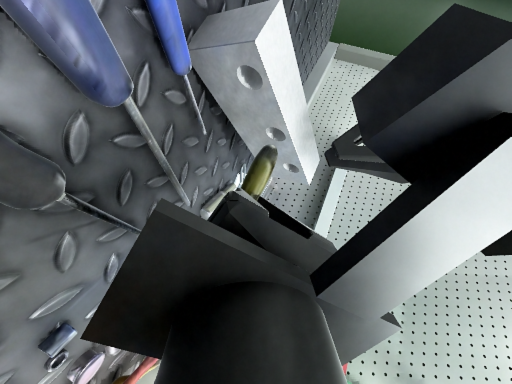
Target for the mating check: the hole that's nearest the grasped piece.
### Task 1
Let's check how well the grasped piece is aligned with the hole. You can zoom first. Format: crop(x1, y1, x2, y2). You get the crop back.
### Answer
crop(210, 100, 310, 200)
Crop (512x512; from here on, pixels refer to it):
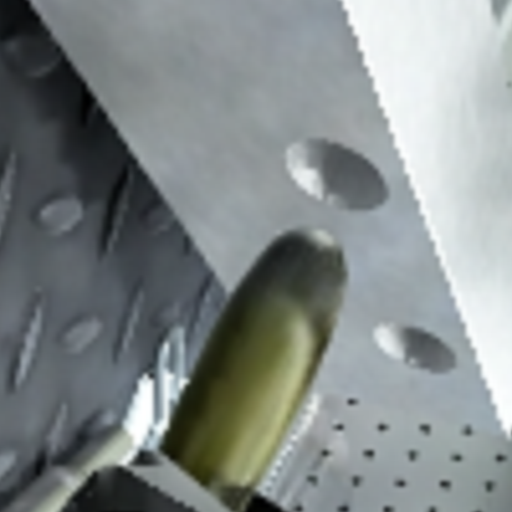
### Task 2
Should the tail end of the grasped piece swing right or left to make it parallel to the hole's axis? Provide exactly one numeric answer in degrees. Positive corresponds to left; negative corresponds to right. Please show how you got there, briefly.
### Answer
Leading end at (315, 244)
30 mm back along its center line: (243, 394)
If it were straight, that would be at (242, 396)
The difference has a component of 0.9 px right
At about 6.21 px/mm, that's 0.9 / 6.21 = 0.1 mm
Its tail end leans asin(0.1 / 30) = 0° that way
=> 0
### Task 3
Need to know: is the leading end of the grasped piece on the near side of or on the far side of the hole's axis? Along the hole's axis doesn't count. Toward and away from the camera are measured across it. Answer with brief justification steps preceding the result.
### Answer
Leading end at (315, 244), hole at (336, 176)
Gap along the axis ≈ 16.9 mm
Pushed straight in, it lands at (354, 164)
Its miss has a component of 18.6 px to the near side
Scale that way ≈ 3.1 px/mm
Offset = 18.6 / 3.1 = 6.0 mm
=> near side
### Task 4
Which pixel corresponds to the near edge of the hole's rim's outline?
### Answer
(349, 148)
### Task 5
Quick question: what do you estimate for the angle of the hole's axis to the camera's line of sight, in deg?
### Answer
59 degrees
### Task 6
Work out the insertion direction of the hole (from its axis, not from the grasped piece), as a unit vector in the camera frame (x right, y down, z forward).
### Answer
[0.42, -0.87, 0.26]
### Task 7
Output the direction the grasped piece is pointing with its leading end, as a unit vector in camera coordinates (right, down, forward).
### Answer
[0.41, -0.87, 0.29]
